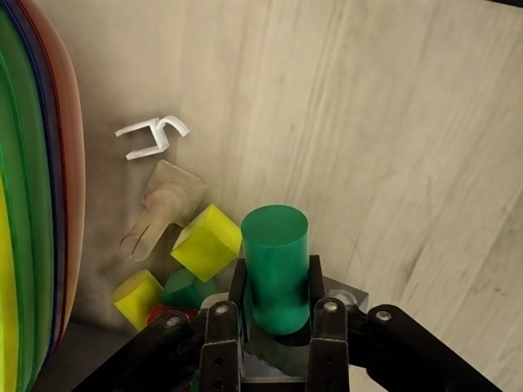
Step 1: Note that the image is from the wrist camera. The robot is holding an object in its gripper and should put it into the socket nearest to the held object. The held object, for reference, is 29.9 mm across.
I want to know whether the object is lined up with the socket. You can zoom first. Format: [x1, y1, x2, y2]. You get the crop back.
[190, 182, 400, 392]
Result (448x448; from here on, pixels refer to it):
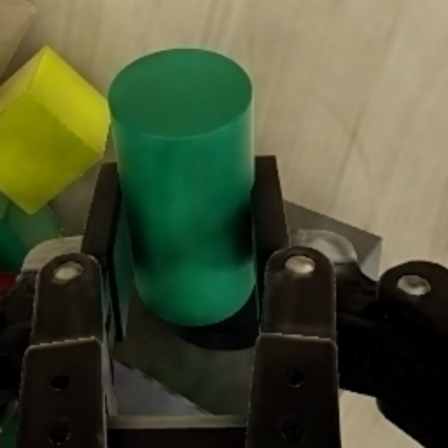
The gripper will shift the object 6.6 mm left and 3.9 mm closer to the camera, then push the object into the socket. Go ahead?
No. That move goes the wrong way. Tilt the object's rear end 3 degrees right and 11 degrees farther from the camera, pivoting on its leading end. Shift the object 6.6 mm right and 3.9 mm closer to the camera. Then slide it straight in.
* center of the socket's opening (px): (221, 299)
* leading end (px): (195, 274)
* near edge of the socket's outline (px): (222, 351)
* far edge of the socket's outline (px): (220, 256)
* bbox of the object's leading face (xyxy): [135, 227, 255, 327]
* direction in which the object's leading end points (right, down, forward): [0.09, 0.83, 0.56]
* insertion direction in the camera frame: [0.03, 0.92, 0.40]
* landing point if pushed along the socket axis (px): (195, 287)
